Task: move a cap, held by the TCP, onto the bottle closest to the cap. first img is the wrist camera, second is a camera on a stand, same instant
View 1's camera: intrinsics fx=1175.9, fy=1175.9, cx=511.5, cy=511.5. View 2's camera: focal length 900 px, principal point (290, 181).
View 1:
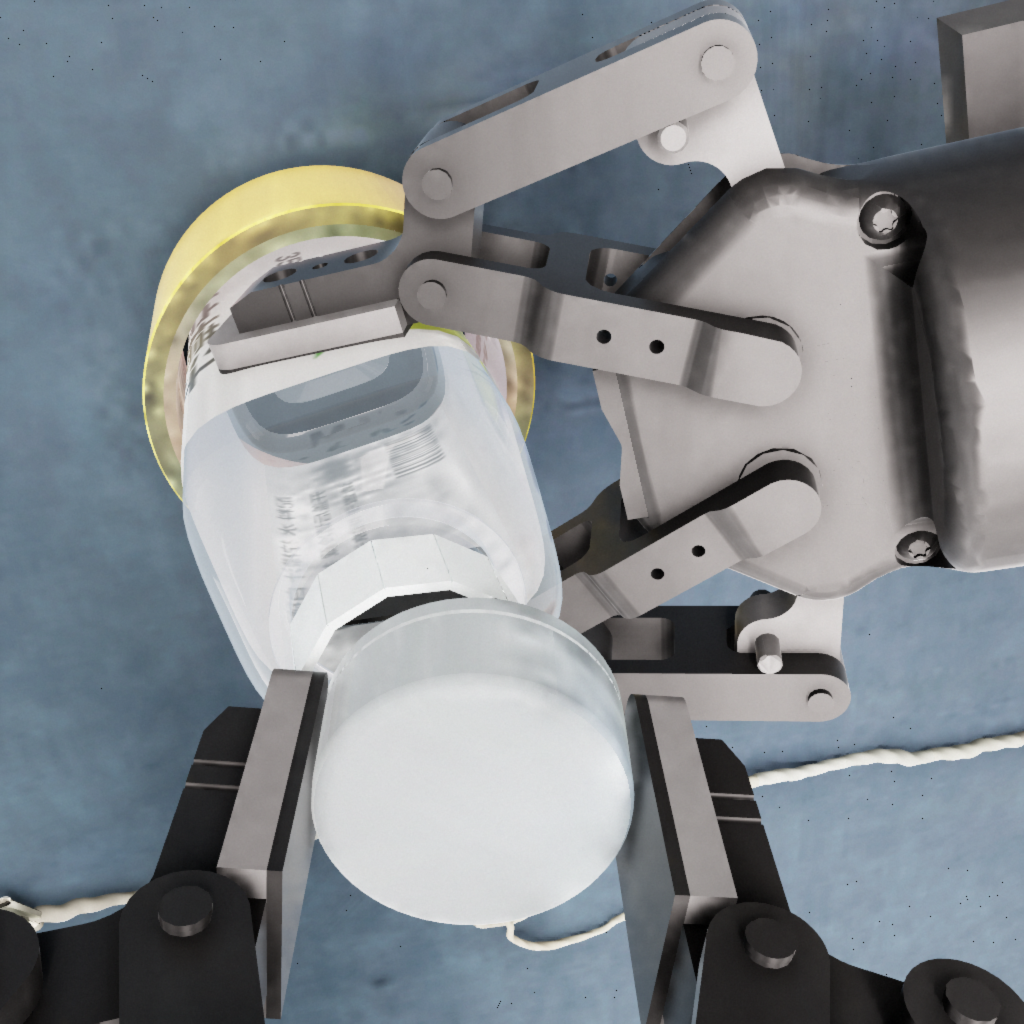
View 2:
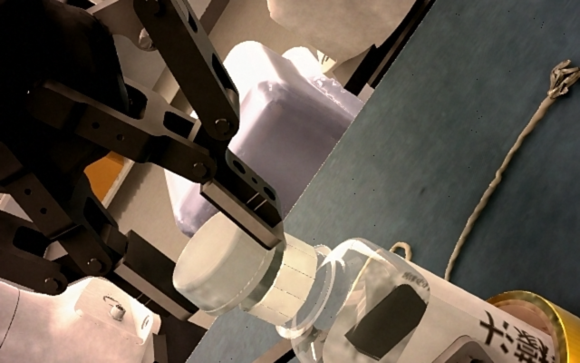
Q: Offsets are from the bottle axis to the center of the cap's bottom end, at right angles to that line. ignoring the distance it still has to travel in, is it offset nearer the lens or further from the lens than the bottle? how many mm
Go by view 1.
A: further from the lens, 3.2 mm

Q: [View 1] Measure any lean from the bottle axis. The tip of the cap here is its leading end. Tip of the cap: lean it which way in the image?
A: Left

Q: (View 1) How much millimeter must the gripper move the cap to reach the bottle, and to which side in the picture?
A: 5.4 mm to the left

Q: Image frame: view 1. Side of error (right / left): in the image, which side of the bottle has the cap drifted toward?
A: Right

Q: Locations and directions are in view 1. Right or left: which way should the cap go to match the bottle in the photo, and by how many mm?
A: Left, 5.4 mm
